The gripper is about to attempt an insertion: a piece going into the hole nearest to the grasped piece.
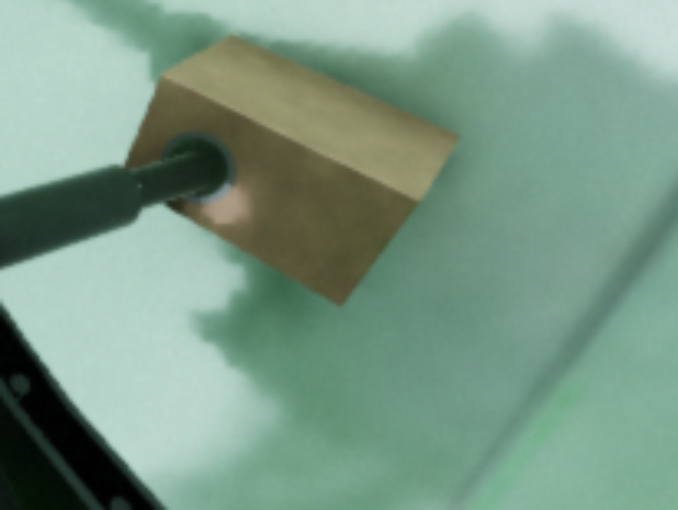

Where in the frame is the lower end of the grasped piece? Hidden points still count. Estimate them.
(197, 171)

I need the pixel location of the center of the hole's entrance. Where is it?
(197, 167)

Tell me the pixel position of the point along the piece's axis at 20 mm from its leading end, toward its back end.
(129, 192)

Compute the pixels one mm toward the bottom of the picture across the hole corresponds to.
4.6

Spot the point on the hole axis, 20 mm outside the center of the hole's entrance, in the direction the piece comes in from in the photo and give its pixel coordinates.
(152, 202)

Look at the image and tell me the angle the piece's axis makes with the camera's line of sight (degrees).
38.3

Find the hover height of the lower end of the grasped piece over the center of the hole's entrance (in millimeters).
3.3

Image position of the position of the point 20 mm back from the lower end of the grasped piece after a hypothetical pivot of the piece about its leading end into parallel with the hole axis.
(152, 207)

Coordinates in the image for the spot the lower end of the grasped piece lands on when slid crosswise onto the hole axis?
(190, 173)

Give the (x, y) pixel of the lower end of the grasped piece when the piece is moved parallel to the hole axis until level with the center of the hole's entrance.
(204, 165)

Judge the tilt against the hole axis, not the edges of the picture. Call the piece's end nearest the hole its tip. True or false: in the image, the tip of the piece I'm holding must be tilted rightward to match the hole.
False

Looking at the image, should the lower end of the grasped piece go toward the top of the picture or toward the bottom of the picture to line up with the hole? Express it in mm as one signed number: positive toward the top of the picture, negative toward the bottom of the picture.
-0.9

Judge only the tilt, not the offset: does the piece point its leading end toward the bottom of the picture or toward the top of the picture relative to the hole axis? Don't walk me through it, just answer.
Down
